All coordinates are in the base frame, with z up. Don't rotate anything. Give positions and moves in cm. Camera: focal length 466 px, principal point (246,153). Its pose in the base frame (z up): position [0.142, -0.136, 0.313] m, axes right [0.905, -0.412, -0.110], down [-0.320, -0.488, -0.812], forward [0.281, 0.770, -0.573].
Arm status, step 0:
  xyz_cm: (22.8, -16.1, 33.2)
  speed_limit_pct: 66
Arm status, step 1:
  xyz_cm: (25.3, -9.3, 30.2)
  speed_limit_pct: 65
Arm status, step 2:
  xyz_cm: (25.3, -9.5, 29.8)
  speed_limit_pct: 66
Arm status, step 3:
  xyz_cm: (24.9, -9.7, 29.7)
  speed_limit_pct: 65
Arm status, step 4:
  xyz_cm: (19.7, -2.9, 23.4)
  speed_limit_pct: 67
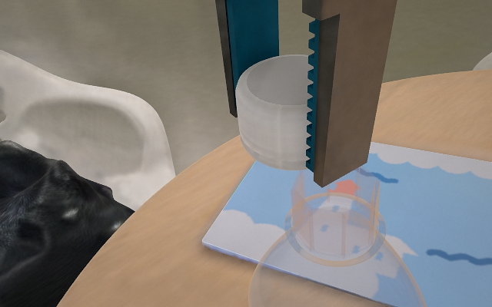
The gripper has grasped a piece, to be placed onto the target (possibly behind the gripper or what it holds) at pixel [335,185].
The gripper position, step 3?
(24.9, -9.7, 29.7)
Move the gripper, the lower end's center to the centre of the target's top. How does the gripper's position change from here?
(0.7, -1.3, -1.3)
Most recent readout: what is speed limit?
67%
